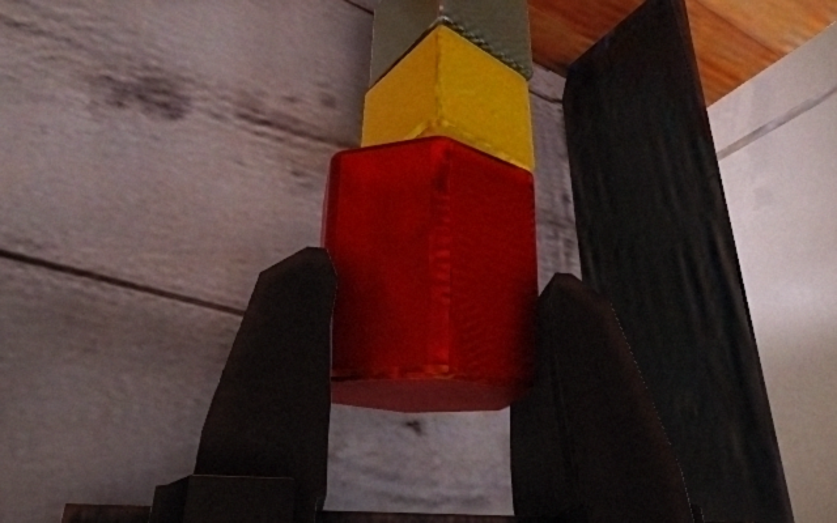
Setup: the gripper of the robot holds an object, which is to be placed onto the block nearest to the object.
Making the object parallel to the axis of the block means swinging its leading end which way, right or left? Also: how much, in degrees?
0.5° left
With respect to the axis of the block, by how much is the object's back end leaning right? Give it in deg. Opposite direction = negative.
-0.5
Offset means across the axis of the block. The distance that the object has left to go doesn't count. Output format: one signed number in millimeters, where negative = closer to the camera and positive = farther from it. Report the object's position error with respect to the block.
-18.1
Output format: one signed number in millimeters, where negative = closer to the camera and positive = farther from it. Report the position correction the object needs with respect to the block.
18.1
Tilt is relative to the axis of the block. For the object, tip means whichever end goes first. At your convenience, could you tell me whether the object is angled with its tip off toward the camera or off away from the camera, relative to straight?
Toward
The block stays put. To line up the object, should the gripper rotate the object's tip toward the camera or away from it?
Rotate the tip 9.9° away from the camera.
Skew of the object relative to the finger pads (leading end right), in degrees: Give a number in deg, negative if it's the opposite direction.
-0.2
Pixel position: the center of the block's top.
(445, 179)
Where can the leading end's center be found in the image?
(425, 186)
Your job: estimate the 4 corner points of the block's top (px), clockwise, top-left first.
(358, 185), (437, 120), (534, 173), (451, 227)
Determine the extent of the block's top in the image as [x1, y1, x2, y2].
[358, 120, 534, 227]
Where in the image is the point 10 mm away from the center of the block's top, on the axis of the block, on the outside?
(445, 216)
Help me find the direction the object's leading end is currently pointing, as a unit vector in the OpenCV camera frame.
[0.02, -0.94, 0.34]
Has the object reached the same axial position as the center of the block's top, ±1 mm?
no
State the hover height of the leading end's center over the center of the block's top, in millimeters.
15.0
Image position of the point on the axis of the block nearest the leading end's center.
(445, 235)
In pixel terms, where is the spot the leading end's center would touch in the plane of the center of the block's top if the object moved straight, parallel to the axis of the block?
(425, 127)
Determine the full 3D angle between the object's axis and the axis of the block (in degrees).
9.9
